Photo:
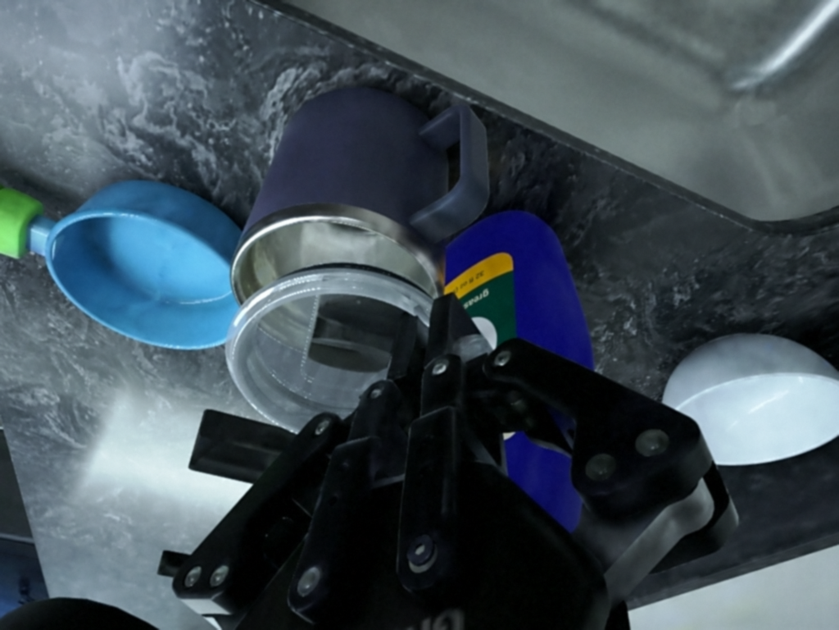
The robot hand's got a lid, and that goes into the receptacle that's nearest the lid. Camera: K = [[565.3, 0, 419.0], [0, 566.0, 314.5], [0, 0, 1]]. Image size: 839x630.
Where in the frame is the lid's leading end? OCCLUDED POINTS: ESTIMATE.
[350, 340]

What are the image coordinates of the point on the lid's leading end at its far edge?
[337, 403]

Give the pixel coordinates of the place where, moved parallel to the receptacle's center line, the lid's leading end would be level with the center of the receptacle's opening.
[358, 298]

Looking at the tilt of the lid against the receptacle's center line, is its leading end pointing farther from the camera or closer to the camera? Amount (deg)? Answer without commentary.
9.2° farther

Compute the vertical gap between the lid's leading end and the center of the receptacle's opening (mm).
22.2

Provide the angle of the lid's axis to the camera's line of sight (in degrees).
43.6

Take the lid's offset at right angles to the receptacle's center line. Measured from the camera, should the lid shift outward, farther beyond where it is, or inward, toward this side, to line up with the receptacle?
Outward

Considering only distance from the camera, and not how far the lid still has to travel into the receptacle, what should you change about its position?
Move it farther from the camera

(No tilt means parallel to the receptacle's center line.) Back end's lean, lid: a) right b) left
a

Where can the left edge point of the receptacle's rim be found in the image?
[236, 280]

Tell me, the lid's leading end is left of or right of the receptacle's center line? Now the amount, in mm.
8.4 mm right

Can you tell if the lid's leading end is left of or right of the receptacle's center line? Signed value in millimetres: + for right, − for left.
8.4

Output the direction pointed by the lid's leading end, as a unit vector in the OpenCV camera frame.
[0.00, -0.65, 0.76]

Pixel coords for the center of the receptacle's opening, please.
[337, 300]

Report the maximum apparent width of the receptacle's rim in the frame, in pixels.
202

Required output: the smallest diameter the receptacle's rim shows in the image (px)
132
